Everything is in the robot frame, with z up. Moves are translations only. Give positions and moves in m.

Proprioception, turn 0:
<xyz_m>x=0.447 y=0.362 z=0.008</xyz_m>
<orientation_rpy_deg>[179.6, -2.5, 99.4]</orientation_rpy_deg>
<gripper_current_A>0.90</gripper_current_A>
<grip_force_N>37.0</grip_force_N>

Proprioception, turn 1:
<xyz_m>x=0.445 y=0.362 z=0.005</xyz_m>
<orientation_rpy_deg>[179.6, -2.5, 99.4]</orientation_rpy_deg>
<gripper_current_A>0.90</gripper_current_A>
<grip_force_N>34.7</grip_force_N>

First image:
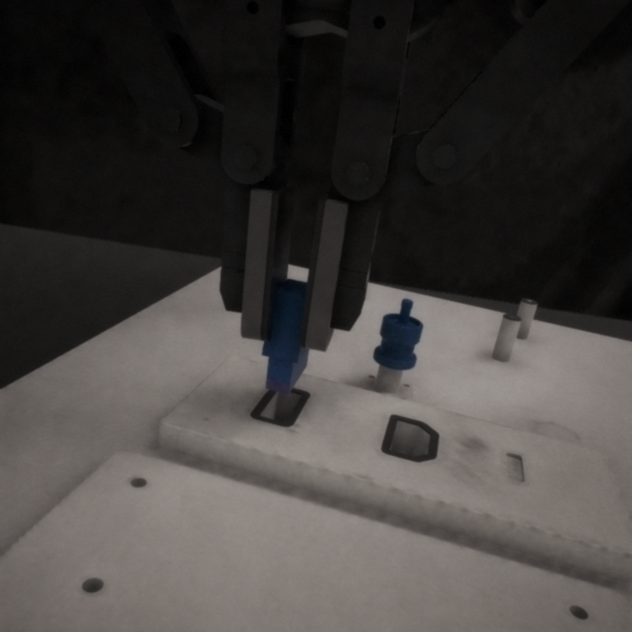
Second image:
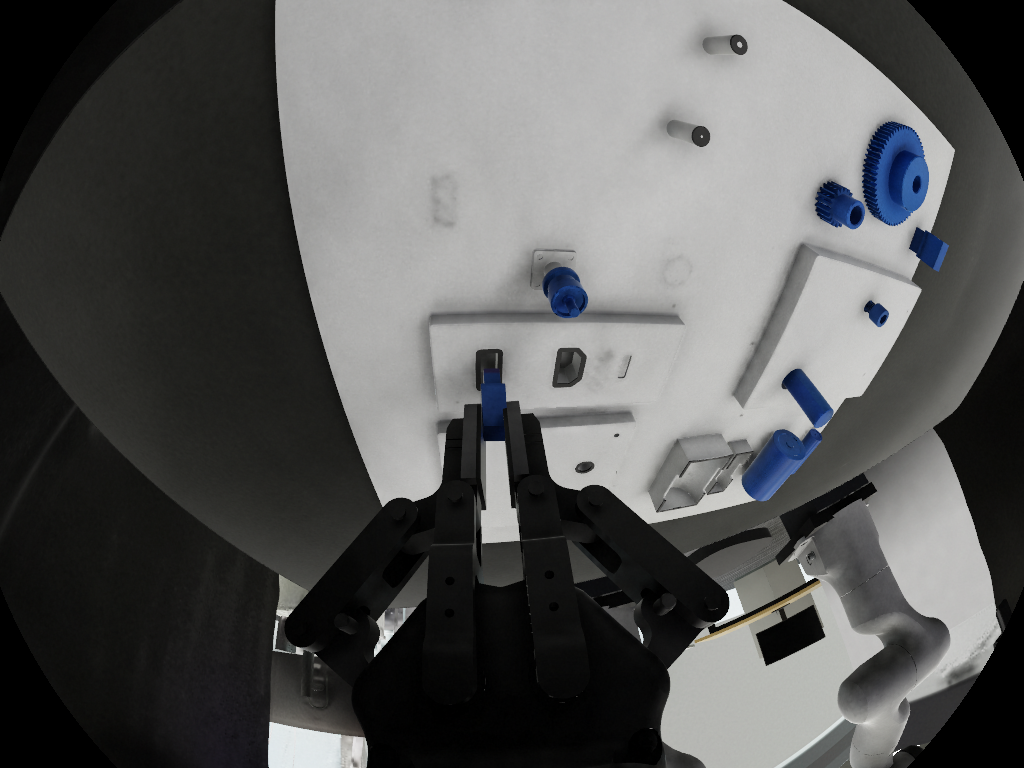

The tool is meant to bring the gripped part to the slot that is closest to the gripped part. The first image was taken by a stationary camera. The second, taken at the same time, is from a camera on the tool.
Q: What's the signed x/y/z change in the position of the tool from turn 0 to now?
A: x=-0.002 y=0.000 z=-0.003
